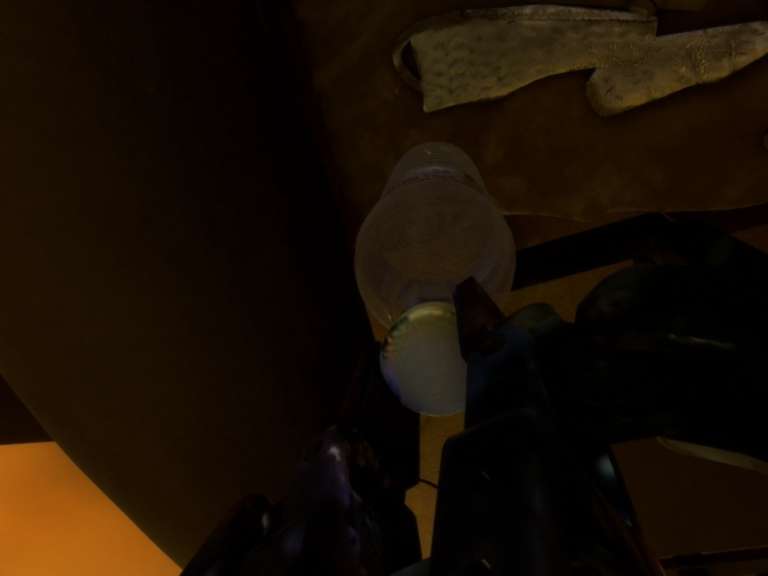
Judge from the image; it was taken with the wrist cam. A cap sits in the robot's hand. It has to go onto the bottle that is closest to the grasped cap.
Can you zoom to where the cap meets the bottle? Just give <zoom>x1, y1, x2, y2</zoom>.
<zoom>380, 250, 550, 420</zoom>
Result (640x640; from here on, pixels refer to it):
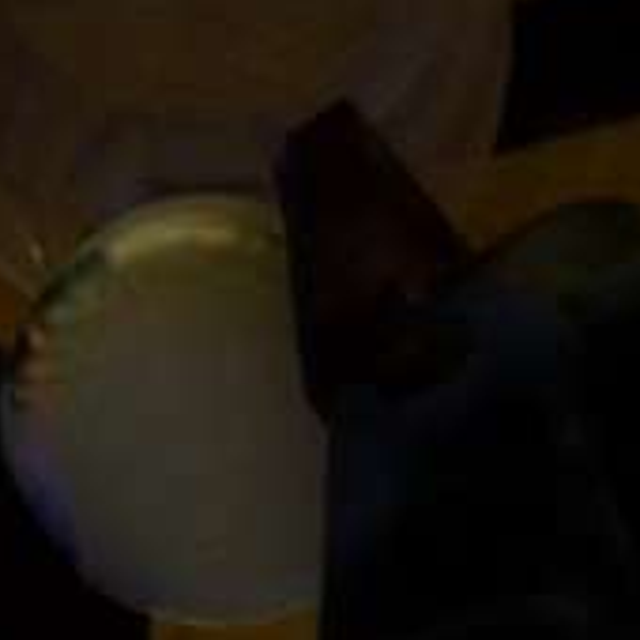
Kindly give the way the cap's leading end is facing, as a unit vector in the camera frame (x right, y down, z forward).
[0.26, -0.15, 0.95]
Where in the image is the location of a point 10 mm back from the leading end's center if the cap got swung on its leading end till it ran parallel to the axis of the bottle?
(221, 473)
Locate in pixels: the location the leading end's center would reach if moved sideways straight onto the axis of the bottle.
(196, 383)
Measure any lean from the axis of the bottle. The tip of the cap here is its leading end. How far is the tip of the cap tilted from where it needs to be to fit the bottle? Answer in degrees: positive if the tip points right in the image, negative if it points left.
+8.3°
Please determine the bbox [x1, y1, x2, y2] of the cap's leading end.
[29, 194, 422, 574]
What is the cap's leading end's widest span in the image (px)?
402 px
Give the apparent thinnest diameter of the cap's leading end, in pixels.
372 px
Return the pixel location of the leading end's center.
(220, 387)
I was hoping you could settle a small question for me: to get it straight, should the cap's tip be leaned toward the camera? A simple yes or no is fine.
Yes
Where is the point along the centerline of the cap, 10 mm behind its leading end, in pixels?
(199, 431)
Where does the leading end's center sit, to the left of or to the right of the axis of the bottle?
right
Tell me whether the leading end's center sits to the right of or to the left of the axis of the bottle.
right
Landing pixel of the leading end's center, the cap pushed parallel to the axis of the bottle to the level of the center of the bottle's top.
(218, 278)
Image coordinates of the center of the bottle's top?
(198, 275)
